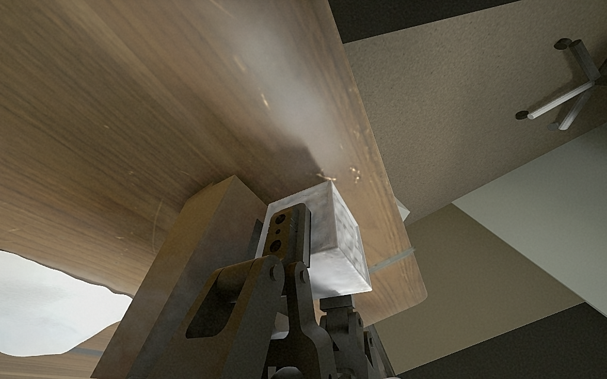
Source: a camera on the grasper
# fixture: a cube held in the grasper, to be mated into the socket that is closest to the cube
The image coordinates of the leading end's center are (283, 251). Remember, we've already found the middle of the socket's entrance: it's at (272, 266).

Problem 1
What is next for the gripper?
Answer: Shift the cube 0.8 cm down in the image. Then slide it straight in.
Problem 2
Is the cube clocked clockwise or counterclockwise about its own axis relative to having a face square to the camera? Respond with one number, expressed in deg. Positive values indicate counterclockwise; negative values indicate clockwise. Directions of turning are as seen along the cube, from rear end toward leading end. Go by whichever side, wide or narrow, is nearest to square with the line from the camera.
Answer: -35.6
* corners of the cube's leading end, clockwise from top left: (268, 203), (303, 240), (300, 302), (250, 270)
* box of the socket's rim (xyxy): [234, 218, 295, 317]
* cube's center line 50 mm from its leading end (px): (348, 234)
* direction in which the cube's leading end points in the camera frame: [-0.86, 0.34, 0.37]
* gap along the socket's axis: 1.2 cm
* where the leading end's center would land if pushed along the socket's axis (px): (270, 255)
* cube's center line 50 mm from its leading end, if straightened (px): (348, 234)
